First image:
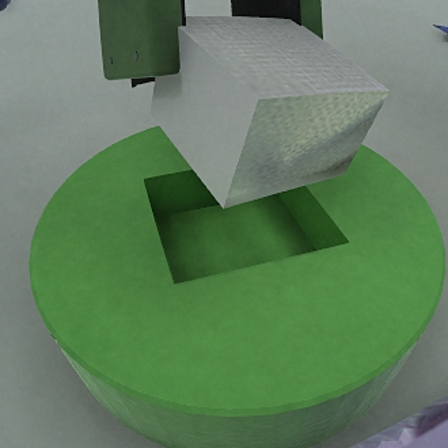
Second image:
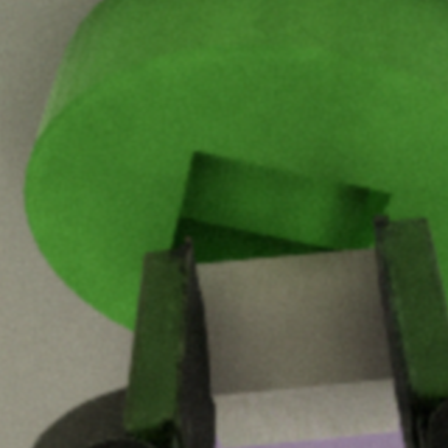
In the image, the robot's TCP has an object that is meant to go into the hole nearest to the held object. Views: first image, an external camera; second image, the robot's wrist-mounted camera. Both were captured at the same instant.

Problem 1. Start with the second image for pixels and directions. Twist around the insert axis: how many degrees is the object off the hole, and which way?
16°, counterclockwise
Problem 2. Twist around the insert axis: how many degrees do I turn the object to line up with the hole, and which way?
16°, clockwise
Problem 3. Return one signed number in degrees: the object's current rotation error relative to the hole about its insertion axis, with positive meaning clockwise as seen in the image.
-16
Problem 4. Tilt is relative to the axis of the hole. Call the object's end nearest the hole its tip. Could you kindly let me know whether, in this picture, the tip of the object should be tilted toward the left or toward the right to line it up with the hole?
The tip should be tilted toward the right.
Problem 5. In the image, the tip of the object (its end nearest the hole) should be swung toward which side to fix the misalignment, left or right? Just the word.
right
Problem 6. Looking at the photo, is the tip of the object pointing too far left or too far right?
It's pointing too far left.
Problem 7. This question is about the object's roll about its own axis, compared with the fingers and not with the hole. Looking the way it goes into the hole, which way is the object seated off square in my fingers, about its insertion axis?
Clockwise
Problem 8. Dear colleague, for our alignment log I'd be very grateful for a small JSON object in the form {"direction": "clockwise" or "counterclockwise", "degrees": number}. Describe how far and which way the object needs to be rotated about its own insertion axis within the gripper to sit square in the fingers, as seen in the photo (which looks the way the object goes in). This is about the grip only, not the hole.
{"direction": "counterclockwise", "degrees": 3}
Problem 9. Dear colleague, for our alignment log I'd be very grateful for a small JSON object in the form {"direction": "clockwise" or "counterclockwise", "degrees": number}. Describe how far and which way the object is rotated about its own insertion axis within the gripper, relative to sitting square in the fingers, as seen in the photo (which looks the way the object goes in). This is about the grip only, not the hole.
{"direction": "clockwise", "degrees": 3}
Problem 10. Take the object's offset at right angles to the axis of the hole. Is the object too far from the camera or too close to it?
Too close to the camera, by 2 mm.
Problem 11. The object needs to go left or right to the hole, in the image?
Left
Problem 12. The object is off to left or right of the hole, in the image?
Right
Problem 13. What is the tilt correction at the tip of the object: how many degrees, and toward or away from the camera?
13° away from the camera
